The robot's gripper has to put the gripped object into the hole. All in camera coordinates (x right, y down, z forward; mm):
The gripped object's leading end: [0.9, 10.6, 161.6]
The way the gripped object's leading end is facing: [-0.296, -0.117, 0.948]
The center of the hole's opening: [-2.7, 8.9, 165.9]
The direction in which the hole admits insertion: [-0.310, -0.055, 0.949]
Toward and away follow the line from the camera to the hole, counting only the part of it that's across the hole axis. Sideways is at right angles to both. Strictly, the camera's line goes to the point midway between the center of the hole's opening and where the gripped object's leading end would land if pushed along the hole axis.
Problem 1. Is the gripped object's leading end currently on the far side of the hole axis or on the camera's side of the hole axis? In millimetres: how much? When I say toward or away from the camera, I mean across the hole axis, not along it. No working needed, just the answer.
2.4 mm to the far side
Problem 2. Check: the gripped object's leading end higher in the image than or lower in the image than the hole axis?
lower
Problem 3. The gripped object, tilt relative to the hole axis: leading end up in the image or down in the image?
up
